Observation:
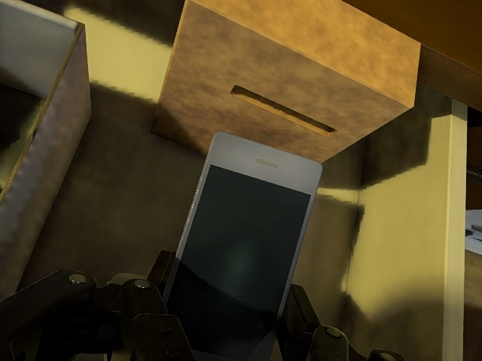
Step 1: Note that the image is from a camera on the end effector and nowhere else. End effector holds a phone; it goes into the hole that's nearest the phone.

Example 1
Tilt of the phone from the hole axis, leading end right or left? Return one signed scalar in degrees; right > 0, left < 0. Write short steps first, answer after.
Leading end at (270, 147)
50 mm back along its center line: (239, 253)
If it were straight, that would be at (242, 252)
The difference has a component of 2.8 px left
At about 2.35 px/mm, that's 2.8 / 2.35 = 1.2 mm
Its tail end leans asin(1.2 / 50) = 1° that way, so its leading end points right
Answer: 1

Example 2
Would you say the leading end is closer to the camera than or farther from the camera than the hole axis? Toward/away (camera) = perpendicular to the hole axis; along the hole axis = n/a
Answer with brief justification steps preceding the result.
Leading end at (270, 147), hole at (284, 112)
Gap along the axis ≈ 17.2 mm
Pushed straight in, it lands at (278, 115)
Its miss has a component of 4.9 px farther from the camera
Scale that way ≈ 1.17 px/mm
Offset = 4.9 / 1.17 = 4.2 mm
Answer: farther

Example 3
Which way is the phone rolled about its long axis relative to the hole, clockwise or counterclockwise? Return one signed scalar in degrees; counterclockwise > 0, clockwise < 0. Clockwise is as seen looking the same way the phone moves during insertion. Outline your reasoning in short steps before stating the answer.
Across its leading end, its midline runs from (218, 129) to (321, 163)
Matched to the hole, that would run from (218, 128) to (318, 164)
So it's rolled about 7° counterclockwise
Answer: 7

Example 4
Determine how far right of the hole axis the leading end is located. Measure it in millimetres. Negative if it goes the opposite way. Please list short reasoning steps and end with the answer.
Leading end at (270, 147), hole at (284, 112)
Gap along the axis ≈ 17.2 mm
Pushed straight in, it lands at (278, 115)
Its miss has a component of 4.4 px left
Scale that way ≈ 2.13 px/mm
Offset = 4.4 / 2.13 = 2.1 mm
Answer: -2.1

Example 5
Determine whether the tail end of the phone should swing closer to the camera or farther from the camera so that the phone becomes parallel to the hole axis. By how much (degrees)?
15 degrees closer

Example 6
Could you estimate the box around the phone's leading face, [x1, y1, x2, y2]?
[217, 128, 324, 164]

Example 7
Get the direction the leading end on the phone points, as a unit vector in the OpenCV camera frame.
[0.29, -0.95, 0.11]

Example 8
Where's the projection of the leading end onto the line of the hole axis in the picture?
(276, 143)
